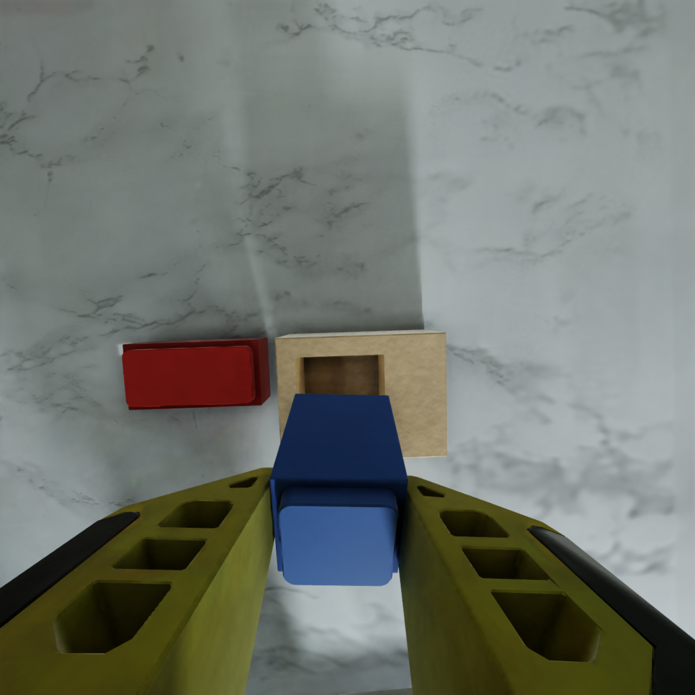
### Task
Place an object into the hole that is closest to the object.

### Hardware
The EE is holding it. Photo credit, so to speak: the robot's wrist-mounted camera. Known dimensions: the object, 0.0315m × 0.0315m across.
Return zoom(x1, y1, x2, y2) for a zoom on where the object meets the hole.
zoom(200, 290, 520, 610)
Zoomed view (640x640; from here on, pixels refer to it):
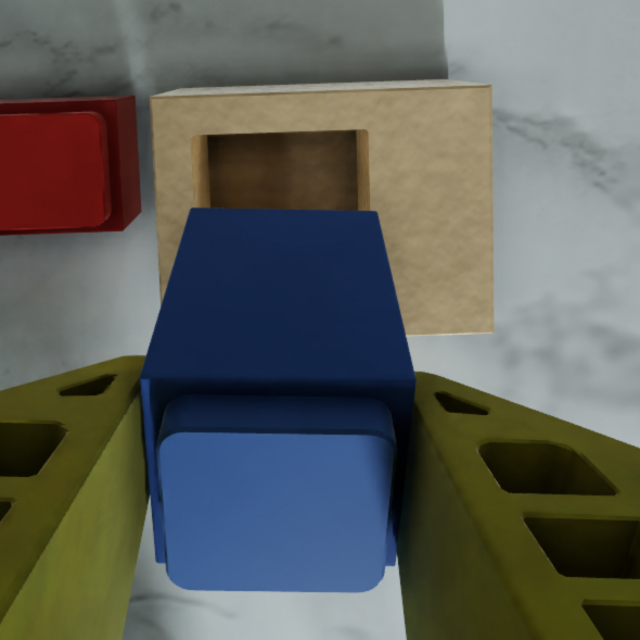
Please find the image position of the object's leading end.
x=282, y=287
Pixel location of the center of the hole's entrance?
x=282, y=219
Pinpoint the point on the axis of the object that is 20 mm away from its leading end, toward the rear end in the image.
x=280, y=370
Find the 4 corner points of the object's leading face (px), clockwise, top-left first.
x=189, y=206, x=377, y=210, x=366, y=359, x=196, y=356
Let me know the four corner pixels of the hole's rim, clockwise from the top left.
x=190, y=135, x=368, y=129, x=372, y=302, x=198, y=308
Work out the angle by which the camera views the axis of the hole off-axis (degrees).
14.0
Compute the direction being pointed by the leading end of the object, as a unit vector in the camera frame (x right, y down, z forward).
[0.00, -0.37, 0.93]
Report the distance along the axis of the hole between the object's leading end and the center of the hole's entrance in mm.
Unclear from nearly end-on: probably 17 to 32 mm. A look from the side would help.
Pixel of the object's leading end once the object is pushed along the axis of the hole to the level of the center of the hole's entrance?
x=284, y=252
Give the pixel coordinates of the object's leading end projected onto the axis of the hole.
x=280, y=249
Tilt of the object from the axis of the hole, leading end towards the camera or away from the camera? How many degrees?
16.7° towards
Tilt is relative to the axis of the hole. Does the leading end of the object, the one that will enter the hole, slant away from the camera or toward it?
toward
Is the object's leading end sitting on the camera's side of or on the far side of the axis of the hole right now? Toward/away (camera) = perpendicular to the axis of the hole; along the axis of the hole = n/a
Far side
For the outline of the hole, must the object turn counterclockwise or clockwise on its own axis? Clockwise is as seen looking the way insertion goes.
Counterclockwise
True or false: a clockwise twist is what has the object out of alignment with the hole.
True
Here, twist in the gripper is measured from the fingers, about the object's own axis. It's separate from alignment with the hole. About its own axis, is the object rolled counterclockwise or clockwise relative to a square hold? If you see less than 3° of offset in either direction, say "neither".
neither
